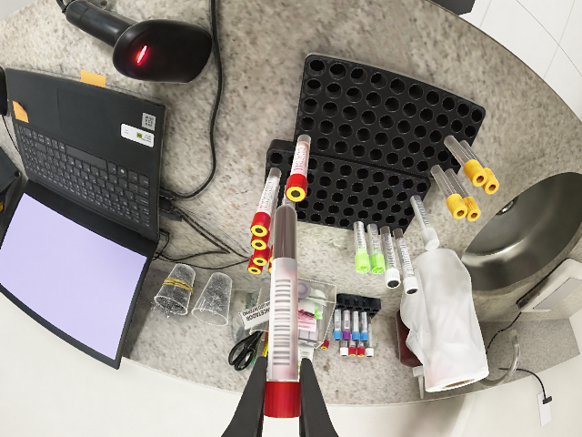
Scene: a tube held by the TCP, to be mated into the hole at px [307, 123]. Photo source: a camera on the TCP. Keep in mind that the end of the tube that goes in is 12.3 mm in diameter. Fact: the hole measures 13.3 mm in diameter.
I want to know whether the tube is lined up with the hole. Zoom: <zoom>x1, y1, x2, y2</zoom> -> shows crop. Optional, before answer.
<zoom>180, 90, 420, 330</zoom>
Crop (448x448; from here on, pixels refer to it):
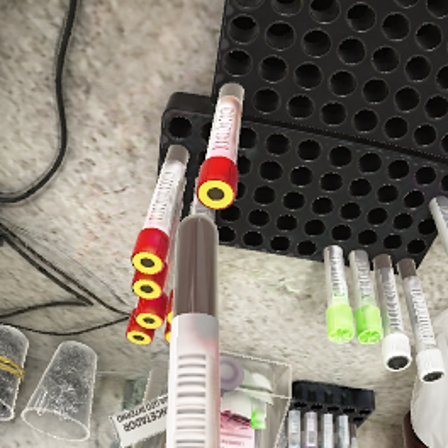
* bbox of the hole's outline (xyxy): [224, 50, 251, 75]
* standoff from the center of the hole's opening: 114 mm
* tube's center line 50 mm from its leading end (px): [194, 376]
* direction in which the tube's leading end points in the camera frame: [0.01, -0.81, 0.59]
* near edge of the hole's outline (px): [239, 50]
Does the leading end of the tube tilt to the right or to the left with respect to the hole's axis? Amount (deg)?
left, 7 deg
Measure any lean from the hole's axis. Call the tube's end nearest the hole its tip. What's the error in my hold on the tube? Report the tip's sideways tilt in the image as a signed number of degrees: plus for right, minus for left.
-7°
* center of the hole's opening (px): [237, 63]
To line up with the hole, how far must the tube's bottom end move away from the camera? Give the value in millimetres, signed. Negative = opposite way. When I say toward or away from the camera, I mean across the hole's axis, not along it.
-5
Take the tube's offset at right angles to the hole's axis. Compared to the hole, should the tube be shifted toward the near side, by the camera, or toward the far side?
Toward the near side, 5 mm.
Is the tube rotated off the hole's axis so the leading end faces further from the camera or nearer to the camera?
nearer
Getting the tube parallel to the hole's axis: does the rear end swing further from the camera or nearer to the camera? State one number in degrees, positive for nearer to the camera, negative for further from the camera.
10
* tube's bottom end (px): [197, 218]
